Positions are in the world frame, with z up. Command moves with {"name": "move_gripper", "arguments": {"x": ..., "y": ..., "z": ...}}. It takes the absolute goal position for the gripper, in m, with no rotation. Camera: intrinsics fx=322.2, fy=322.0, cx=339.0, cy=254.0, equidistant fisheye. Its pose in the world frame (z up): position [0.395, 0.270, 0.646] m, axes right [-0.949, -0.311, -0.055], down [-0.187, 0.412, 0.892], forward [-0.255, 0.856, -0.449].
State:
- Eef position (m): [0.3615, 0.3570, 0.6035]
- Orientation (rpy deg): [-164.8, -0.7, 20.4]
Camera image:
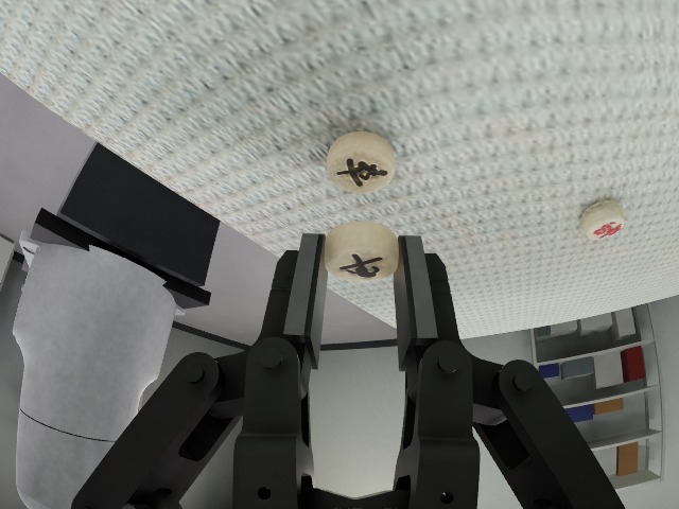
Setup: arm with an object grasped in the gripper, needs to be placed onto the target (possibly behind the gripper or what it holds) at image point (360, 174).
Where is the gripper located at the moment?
[0.3615, 0.3570, 0.6035]
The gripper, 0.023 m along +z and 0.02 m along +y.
{"name": "move_gripper", "arguments": {"x": 0.3615, "y": 0.3770, "z": 0.6265}}
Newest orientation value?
[-164.8, -0.7, 20.4]
